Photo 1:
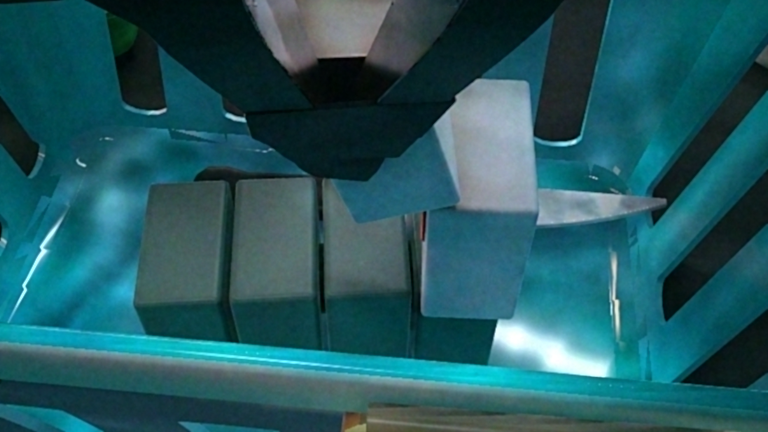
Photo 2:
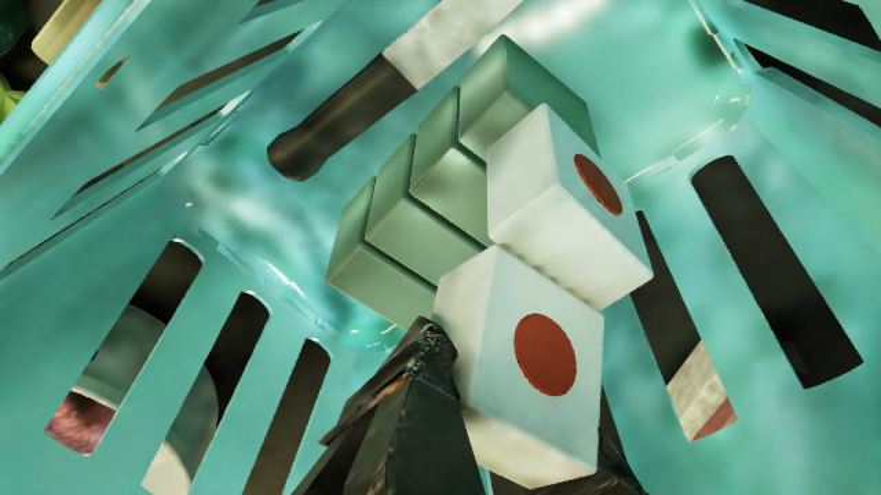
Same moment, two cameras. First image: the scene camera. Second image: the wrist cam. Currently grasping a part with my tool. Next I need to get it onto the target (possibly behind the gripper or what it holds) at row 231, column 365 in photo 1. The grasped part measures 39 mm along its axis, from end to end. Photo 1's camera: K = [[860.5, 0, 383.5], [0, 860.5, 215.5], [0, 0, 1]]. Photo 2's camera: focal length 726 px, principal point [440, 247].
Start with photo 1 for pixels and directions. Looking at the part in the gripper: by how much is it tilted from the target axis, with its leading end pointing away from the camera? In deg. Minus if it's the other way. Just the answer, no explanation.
4

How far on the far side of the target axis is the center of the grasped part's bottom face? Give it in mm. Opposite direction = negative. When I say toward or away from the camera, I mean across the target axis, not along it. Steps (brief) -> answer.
Photo 1: leading end at [402, 142], target at [365, 231]
Photo 2: leading end at [522, 295], target at [479, 205]
Let g be the gap along the axis, d the offset away from photo 1's camera, and s the offset to the right in photo 1
s ≈ 7.6 mm
In photo 1 it looks 17.2 mm out along the axis: 0.59 g + 0.81 d - 0.03 s = 17.2
In photo 2 it looks 21.0 mm out along the axis: 0.56 g - 0.59 d - 0.58 s = 21.0
Solving: g = 38.5 mm, d = -6.5 mm
So: -6.5

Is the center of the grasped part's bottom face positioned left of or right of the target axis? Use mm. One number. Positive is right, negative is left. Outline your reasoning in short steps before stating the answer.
Leading end at [402, 142], target at [365, 231]
Gap along the axis ≈ 38.6 mm
Pushed straight on, it lands at [397, 255]
Its miss has a component of 32.5 px right
Scale that way ≈ 4.29 px/mm
Offset = 32.5 / 4.29 = 7.6 mm
So: 7.6

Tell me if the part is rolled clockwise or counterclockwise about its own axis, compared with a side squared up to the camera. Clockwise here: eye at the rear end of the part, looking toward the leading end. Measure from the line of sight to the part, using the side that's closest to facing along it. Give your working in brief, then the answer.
Across its leading end, its midline runs from [352, 153] to [452, 131]
Square to the camera, that would run from [354, 163] to [450, 122]
So it's rolled about 14° clockwise
So: Clockwise

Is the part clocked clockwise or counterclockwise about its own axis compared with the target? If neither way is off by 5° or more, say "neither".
neither

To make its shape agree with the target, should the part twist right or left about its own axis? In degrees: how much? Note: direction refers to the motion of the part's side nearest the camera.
0°
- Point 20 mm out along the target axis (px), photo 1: [364, 176]
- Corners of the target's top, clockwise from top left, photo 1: [322, 174], [401, 171], [412, 294], [324, 297]
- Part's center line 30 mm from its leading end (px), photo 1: [356, 35]
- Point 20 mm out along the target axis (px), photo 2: [479, 249]
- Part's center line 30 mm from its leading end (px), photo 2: [507, 411]
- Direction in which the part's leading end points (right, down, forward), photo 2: [0.18, -0.78, 0.60]
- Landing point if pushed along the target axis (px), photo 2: [515, 203]
